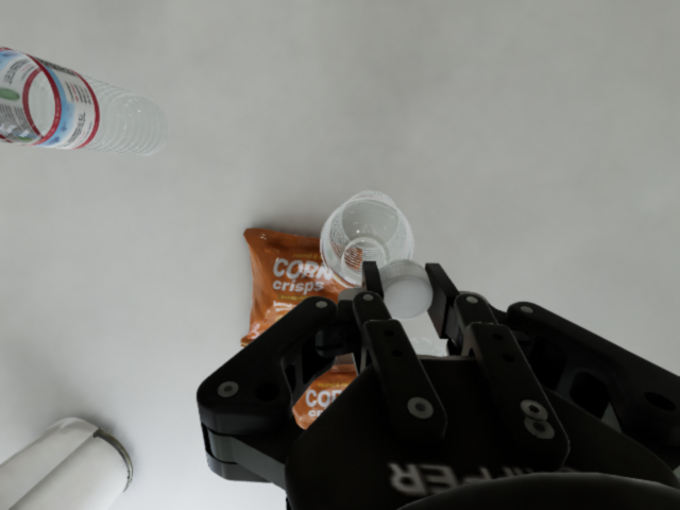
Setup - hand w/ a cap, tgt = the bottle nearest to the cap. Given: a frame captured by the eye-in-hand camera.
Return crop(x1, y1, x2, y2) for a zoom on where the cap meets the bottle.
crop(290, 170, 490, 370)
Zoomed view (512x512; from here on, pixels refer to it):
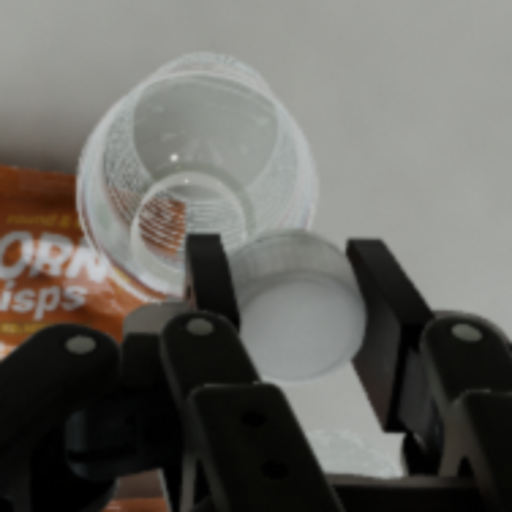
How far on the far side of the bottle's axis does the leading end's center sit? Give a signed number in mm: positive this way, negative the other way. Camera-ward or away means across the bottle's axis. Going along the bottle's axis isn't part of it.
+8.6
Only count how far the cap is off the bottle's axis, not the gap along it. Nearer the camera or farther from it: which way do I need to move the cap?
Nearer the camera.
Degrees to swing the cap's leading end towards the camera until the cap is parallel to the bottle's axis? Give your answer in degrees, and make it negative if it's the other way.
-17
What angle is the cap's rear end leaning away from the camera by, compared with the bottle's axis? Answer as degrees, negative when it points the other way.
+17
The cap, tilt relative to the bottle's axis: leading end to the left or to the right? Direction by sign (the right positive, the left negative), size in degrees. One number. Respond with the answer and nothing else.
-3
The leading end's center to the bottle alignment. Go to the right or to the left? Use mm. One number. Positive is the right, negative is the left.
-19.0
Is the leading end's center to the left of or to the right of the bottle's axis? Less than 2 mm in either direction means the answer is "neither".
Right
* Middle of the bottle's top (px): (190, 225)
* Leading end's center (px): (283, 288)
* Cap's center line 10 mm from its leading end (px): (290, 317)
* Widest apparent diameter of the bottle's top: 131 px
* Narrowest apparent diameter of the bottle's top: 126 px
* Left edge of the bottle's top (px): (125, 228)
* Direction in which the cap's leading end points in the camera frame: [0.02, -0.50, 0.87]
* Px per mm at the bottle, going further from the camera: 4.3
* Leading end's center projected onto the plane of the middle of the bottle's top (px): (276, 258)
